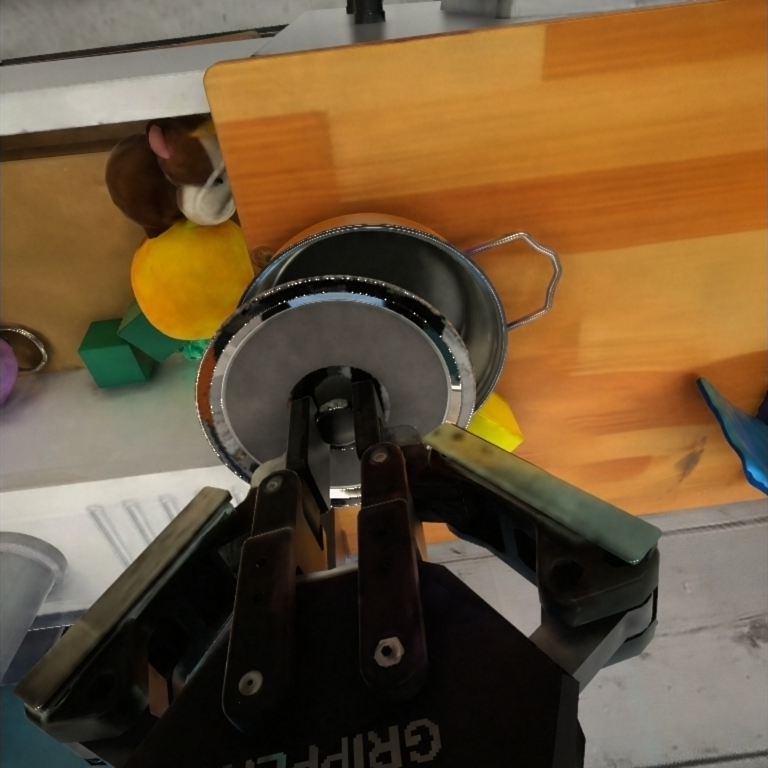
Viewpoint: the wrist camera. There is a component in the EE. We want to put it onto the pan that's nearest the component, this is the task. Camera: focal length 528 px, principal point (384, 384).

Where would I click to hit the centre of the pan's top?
(371, 360)
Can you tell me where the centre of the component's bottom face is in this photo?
(338, 404)
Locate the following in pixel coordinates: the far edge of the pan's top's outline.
(375, 459)
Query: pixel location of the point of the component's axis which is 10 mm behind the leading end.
(339, 420)
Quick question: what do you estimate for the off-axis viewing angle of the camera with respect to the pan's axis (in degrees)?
34°
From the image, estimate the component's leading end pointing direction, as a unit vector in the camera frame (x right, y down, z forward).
[-0.09, -0.54, 0.84]
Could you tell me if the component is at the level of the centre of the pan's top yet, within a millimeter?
no
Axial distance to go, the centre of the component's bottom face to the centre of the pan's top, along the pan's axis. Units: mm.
7.9 mm
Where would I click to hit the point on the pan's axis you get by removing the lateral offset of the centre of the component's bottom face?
(372, 372)
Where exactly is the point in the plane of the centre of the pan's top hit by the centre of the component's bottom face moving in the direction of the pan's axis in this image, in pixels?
(338, 390)
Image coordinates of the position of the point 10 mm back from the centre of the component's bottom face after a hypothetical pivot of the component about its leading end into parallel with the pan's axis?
(339, 422)
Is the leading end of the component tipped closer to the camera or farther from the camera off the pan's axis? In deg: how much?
farther, 4°
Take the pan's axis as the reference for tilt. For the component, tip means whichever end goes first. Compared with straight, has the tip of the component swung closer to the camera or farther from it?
farther
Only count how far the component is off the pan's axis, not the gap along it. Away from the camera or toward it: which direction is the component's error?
Away from the camera.
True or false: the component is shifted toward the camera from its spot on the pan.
False
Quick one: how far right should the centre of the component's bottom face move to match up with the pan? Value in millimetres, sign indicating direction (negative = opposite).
12.7
